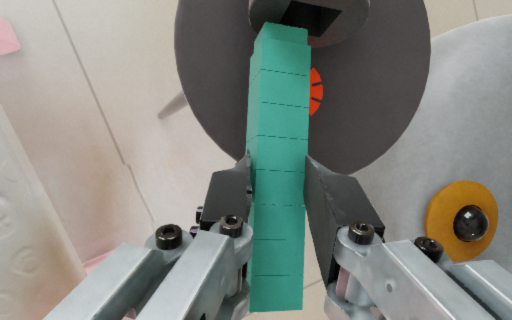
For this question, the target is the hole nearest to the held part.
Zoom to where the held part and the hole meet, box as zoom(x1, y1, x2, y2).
zoom(80, 0, 370, 290)
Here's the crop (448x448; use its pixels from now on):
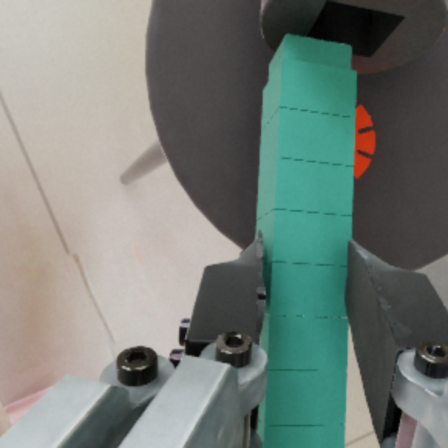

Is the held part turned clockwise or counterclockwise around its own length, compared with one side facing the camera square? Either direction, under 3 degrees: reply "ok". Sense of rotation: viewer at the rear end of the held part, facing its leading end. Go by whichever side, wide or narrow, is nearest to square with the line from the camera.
Clockwise

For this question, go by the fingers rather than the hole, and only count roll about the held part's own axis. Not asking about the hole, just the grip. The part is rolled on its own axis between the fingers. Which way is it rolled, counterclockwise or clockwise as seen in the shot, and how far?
Clockwise, 13°

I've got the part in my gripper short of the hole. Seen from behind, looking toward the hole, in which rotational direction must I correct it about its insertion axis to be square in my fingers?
Counter-clockwise

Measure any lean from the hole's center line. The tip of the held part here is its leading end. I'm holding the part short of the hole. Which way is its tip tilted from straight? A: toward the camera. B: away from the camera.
A

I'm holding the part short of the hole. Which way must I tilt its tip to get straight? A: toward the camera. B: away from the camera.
B

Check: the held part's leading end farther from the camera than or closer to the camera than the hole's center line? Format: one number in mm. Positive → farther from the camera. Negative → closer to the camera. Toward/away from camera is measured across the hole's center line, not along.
3.6

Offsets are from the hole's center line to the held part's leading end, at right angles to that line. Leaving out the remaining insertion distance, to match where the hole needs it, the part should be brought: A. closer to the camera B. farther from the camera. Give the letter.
A

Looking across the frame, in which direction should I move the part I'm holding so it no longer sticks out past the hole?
To the right.

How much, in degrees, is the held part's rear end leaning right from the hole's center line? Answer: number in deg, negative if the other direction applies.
0

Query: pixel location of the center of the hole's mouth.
(350, 31)

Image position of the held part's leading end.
(308, 55)

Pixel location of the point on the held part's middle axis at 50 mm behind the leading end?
(301, 231)

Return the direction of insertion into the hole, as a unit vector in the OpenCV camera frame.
[0.06, -0.99, 0.12]

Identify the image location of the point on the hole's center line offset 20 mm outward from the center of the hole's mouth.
(348, 101)

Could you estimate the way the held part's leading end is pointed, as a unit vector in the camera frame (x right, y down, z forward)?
[0.05, -0.99, 0.10]

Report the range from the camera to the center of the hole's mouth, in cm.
14.5 cm

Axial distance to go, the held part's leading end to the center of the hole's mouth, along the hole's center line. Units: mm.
4.9 mm

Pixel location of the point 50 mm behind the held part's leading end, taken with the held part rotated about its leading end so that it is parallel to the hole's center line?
(299, 230)

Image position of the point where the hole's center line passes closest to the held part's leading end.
(350, 48)

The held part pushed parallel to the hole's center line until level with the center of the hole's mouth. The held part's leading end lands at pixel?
(309, 39)

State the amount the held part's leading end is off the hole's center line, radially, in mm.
11.9 mm
